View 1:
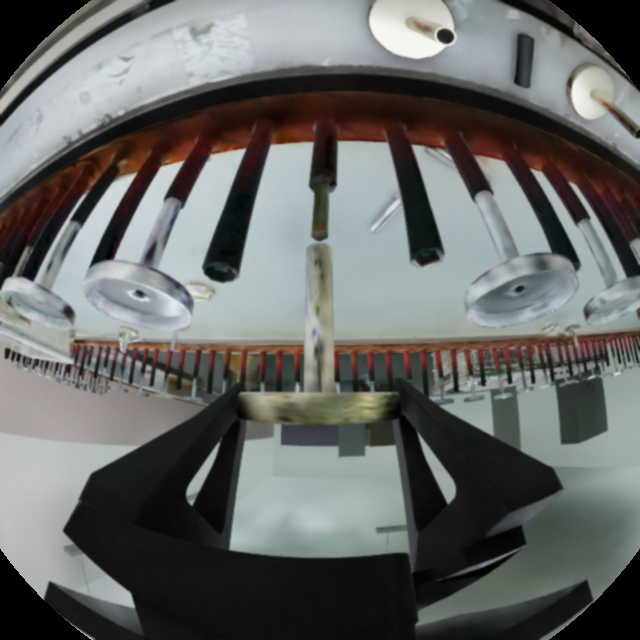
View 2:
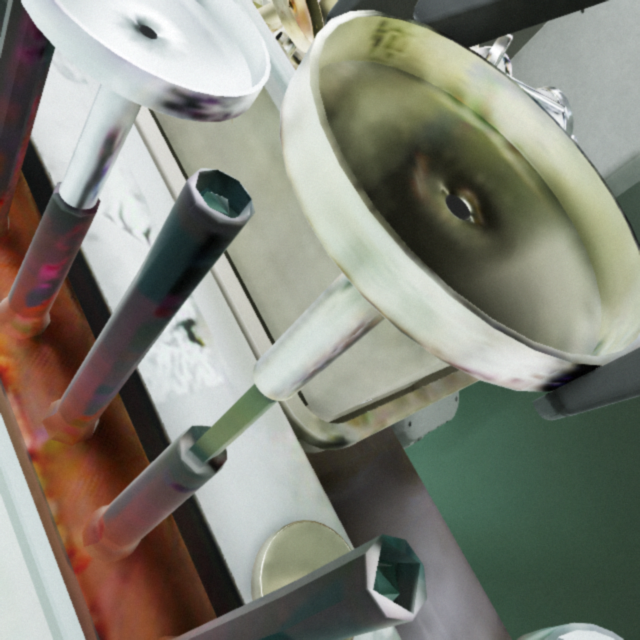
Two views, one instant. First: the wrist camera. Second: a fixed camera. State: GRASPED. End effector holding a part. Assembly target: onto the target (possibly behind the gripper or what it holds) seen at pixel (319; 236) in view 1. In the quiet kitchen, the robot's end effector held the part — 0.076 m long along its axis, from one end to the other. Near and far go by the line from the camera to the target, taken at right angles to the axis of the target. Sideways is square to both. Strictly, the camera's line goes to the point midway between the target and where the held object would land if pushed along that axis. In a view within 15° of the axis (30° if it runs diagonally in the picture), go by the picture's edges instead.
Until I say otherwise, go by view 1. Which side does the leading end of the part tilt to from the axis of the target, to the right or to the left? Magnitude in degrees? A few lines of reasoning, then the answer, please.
Leading end at (319, 250)
50 mm back along its center line: (319, 354)
If it were straight, that would be at (317, 352)
The difference has a component of 1.5 px to the right
At about 2.47 px/mm, that's 1.5 / 2.47 = 0.6 mm
Its back end leans asin(0.6 / 50) = 1° that way, so its leading end points to the left
Answer: 1° left
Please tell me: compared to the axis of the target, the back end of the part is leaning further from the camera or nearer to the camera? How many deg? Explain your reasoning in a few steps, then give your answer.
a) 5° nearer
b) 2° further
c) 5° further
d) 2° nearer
If it were straight, the part would be seen about 53° from end-on
It's seen about 58° from end-on
Its back end leans 58 - 53 = 5° further from the camera, so its leading end points nearer to the camera
Answer: c
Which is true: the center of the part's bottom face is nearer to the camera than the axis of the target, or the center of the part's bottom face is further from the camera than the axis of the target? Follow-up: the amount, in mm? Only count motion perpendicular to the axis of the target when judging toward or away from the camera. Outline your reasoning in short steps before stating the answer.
View 1: leading end at (319, 250), target at (319, 236)
View 2: leading end at (275, 377), target at (271, 386)
Let g be the gap along the axis, d the offset away from view 1's camera, and s the offset to the right in view 1
s ≈ -0.2 mm
In view 1 it looks 6.5 mm out along the axis: 0.76 g + 0.65 d = 6.5
In view 2 it looks 2.2 mm out along the axis: 0.66 g - 0.71 d - 0.26 s = 2.2
Solving: g = 6.2 mm, d = 2.7 mm
Answer: 2.7 mm further
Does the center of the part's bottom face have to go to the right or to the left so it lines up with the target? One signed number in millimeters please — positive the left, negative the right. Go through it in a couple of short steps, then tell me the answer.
Leading end at (319, 250), target at (319, 236)
Gap along the axis ≈ 6.2 mm
Pushed straight on, it lands at (319, 240)
Its miss has a component of 0.3 px to the left
Scale that way ≈ 2.06 px/mm
Offset = 0.3 / 2.06 = 0.1 mm
Answer: -0.1
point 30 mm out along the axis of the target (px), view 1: (318, 290)
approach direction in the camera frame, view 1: [0.01, -0.92, 0.39]
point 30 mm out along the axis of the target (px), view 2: (340, 328)
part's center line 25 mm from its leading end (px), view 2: (327, 329)
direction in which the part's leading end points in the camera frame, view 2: [-0.50, 0.49, 0.72]
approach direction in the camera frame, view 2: [-0.56, 0.51, 0.65]
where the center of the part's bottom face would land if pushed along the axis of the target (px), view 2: (263, 388)
